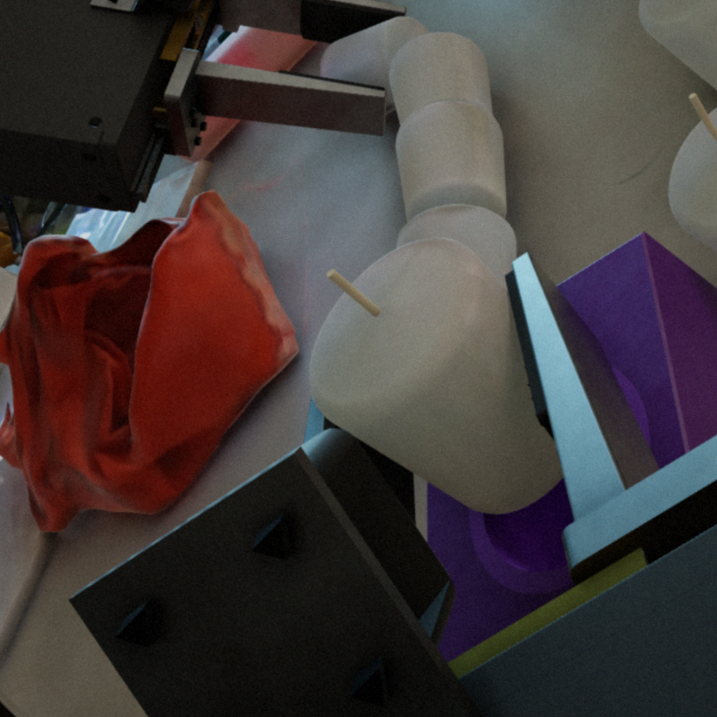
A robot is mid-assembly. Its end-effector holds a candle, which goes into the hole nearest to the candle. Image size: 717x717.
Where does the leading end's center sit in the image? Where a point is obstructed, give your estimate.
(523, 436)
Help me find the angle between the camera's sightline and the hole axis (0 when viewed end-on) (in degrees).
47 degrees
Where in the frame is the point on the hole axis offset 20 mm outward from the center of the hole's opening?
(484, 434)
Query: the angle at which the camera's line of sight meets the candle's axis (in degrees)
48 degrees
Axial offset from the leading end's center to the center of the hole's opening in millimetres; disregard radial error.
6.2 mm
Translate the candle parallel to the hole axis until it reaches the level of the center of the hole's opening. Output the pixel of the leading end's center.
(543, 447)
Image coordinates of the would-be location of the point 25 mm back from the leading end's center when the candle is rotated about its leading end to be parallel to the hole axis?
(433, 387)
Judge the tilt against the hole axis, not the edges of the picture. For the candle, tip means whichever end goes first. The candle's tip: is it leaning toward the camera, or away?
away
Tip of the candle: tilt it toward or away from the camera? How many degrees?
Toward, 2°
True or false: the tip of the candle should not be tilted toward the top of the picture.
False
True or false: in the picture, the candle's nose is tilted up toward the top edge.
False
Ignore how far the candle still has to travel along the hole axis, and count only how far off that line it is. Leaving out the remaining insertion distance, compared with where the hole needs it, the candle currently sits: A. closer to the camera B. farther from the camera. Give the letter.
B
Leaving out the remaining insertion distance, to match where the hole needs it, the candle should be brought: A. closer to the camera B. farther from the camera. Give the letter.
A
